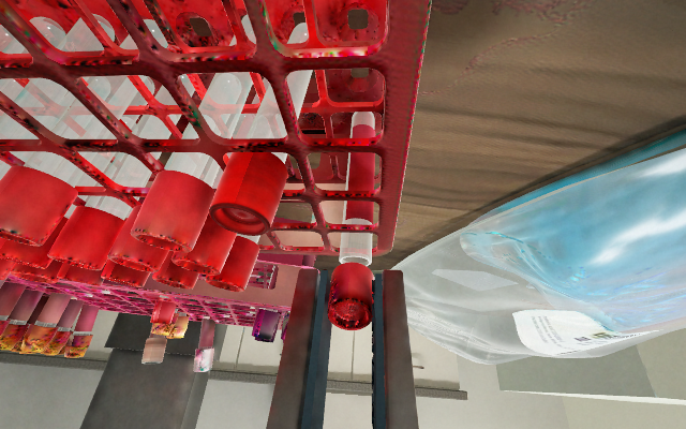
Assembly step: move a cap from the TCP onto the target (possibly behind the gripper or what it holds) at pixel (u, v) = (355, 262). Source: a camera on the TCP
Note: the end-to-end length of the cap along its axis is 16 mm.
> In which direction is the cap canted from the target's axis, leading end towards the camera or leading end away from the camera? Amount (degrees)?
away, 28°
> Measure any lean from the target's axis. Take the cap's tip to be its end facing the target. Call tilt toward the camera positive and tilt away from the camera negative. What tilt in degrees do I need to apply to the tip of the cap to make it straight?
+28°
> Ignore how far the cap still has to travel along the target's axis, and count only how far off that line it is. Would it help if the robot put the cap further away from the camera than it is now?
No
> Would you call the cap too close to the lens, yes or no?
No
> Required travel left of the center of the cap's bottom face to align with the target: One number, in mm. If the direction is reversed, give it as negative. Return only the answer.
-0.5
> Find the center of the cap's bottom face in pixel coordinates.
(352, 277)
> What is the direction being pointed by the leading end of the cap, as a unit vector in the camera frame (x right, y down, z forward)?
[0.08, -0.53, 0.85]
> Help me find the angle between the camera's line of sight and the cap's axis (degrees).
44°
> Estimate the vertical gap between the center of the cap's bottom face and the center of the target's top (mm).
4.9 mm
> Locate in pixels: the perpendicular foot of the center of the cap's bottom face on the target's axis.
(354, 275)
